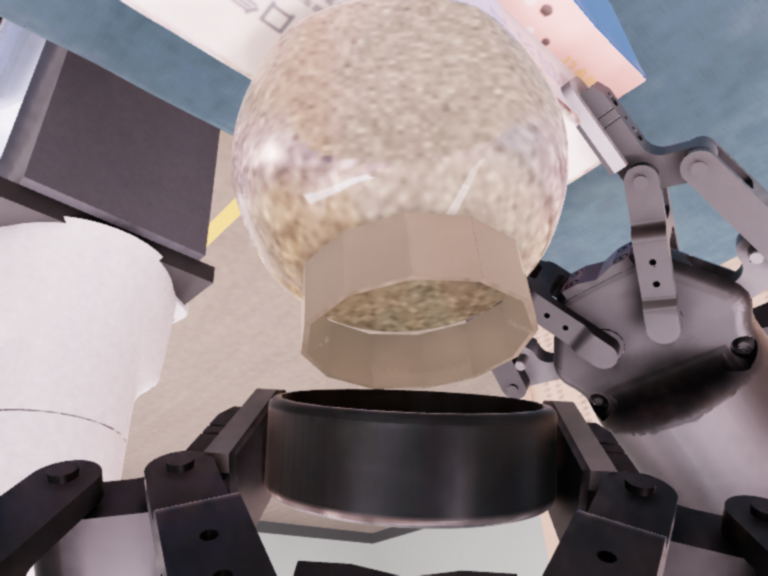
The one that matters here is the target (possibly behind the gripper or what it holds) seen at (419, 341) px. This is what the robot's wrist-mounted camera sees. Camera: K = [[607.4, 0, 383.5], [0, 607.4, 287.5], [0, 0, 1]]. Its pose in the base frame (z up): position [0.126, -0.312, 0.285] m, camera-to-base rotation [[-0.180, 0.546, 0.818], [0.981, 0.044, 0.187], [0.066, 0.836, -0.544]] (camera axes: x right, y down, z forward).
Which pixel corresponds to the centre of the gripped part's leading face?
[411, 399]
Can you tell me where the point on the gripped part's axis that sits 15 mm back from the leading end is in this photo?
[409, 464]
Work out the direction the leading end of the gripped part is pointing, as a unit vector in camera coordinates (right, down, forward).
[0.04, -0.99, 0.10]
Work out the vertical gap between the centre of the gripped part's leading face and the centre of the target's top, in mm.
15
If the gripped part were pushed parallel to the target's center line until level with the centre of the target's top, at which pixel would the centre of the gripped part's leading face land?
[406, 342]
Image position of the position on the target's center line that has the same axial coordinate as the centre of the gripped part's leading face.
[425, 398]
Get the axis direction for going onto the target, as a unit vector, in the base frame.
[0.00, 0.00, -1.00]
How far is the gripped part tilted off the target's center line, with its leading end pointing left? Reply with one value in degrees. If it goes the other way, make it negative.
-8
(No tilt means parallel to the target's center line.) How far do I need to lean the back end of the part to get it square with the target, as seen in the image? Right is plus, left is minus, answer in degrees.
8°
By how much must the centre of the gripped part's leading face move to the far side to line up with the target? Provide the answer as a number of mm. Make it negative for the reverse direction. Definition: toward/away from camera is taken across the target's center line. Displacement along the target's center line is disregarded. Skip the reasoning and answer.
0
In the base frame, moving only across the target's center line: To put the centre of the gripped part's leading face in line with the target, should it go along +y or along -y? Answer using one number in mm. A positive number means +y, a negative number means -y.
3
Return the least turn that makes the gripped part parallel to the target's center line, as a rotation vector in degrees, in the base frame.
[-1, -28, 0]
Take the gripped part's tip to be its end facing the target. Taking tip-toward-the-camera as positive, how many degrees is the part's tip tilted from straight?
27 degrees
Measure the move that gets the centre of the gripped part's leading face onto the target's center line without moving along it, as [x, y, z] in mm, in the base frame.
[-0.5, 3.2, 0.0]
